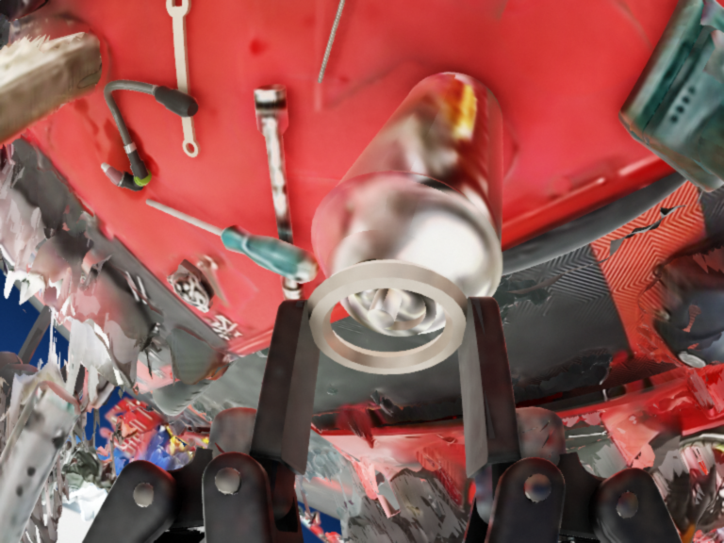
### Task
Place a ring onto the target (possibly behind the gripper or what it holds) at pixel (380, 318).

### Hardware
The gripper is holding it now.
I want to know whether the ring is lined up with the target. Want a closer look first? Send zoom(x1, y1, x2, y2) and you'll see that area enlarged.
zoom(250, 220, 470, 440)
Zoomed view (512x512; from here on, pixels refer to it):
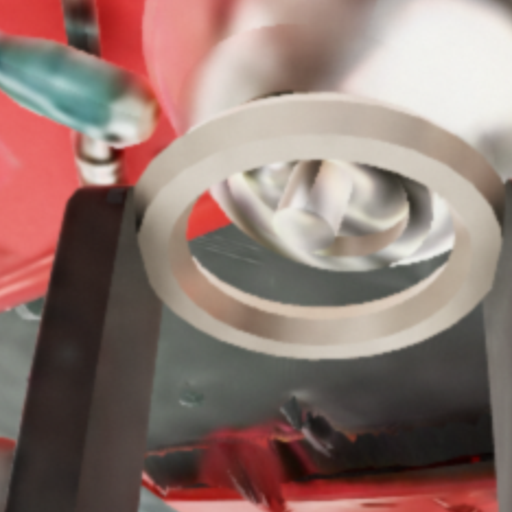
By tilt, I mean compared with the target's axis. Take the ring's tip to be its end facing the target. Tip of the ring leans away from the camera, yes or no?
Yes
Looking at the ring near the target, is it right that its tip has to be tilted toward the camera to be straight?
Yes
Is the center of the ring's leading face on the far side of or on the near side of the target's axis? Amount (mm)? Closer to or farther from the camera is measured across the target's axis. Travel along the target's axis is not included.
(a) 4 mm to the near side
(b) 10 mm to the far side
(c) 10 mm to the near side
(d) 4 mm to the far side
c
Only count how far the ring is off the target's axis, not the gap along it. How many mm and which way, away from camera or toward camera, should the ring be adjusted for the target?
10 mm away from the camera.
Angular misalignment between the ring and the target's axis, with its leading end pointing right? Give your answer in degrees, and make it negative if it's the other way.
-14.6
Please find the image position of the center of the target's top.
(303, 229)
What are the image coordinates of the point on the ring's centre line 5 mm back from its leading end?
(320, 261)
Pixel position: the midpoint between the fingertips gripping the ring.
(320, 221)
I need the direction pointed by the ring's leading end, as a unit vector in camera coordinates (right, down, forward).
[0.06, -0.68, 0.73]
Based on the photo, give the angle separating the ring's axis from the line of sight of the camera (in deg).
50.1°
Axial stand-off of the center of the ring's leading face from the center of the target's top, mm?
6 mm
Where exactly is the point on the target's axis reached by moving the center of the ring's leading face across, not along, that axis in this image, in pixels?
(288, 269)
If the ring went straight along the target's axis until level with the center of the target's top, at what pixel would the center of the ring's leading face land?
(335, 183)
